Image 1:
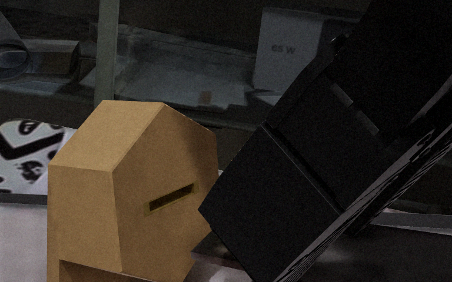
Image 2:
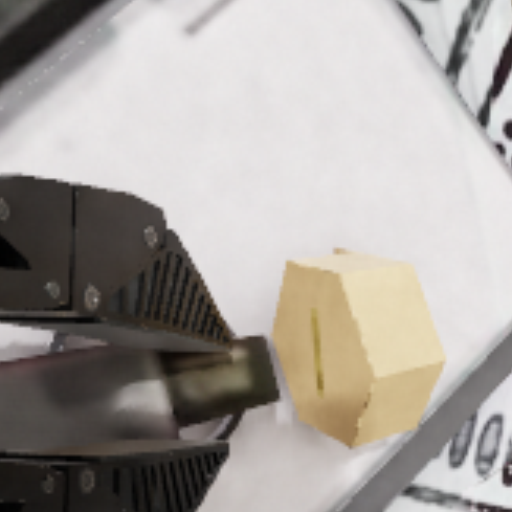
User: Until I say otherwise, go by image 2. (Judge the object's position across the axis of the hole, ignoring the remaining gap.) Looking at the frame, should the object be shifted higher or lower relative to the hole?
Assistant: Higher
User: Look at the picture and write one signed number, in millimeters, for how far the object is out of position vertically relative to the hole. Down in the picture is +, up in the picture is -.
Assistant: +1.0 mm
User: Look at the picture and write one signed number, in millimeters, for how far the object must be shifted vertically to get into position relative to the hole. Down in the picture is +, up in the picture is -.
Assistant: -1.0 mm
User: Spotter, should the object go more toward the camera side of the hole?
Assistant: Yes
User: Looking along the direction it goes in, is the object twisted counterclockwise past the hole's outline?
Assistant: Yes.
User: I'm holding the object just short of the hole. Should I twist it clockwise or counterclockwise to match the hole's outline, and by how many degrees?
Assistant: Clockwise, 10.9 degrees.
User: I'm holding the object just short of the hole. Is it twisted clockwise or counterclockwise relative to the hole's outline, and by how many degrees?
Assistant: Counterclockwise, 10.9 degrees.
